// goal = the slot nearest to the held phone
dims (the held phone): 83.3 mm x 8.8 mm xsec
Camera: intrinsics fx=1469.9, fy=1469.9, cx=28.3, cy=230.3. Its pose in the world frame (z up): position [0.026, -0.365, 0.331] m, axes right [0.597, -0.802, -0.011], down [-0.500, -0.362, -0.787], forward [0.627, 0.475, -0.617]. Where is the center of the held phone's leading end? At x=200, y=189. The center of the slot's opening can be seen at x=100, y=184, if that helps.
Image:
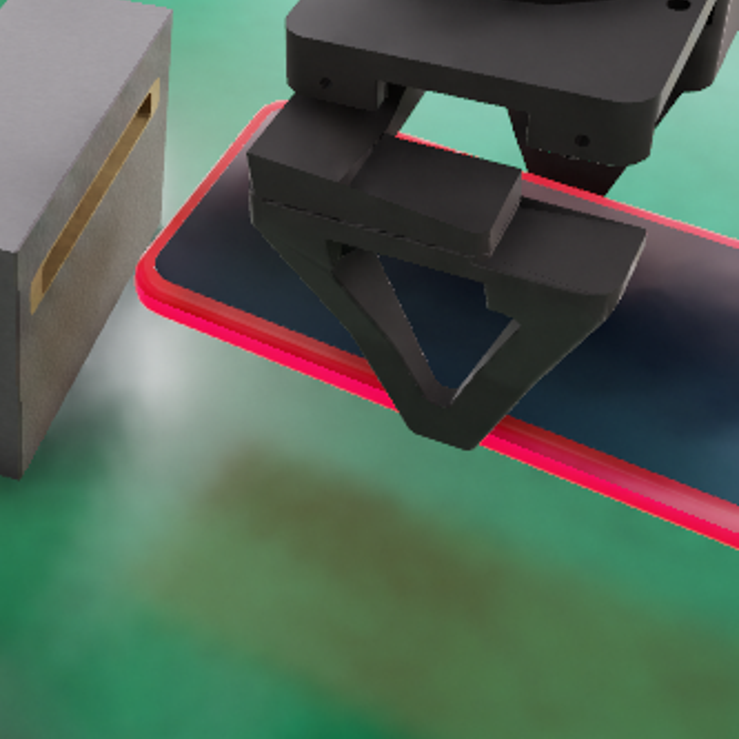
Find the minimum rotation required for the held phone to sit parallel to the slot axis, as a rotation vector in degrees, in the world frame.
[0, 0, 11]
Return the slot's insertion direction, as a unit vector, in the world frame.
[-0.25, 0.97, 0.00]
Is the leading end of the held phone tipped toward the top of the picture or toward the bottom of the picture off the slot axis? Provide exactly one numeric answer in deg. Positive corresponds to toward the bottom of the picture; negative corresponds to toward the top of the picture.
-6.8
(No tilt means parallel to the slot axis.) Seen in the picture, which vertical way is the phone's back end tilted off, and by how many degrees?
Down, 6.8°
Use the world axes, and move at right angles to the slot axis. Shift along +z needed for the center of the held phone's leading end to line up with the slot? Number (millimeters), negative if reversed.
-5.8
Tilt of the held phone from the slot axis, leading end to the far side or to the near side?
Far side
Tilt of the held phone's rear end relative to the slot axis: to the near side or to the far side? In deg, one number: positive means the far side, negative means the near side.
-8.1
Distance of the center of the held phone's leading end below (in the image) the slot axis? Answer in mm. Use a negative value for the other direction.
-4.5
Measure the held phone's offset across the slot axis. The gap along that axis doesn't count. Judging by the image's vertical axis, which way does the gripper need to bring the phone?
Down
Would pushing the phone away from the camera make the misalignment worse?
No
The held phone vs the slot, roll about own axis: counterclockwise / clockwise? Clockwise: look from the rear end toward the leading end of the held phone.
Counterclockwise
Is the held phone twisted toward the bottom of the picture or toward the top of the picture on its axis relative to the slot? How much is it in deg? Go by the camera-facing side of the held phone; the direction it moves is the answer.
Down, 5.5°
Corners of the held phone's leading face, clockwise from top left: x=264, y=98, x=263, y=122, x=129, y=289, x=129, y=265
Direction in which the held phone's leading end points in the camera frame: [-0.84, -0.33, 0.42]
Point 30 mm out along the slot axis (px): x=211, y=209
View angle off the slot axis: 74.8°
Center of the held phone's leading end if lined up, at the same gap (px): x=199, y=207
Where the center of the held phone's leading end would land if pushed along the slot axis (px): x=101, y=167
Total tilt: 10.5°
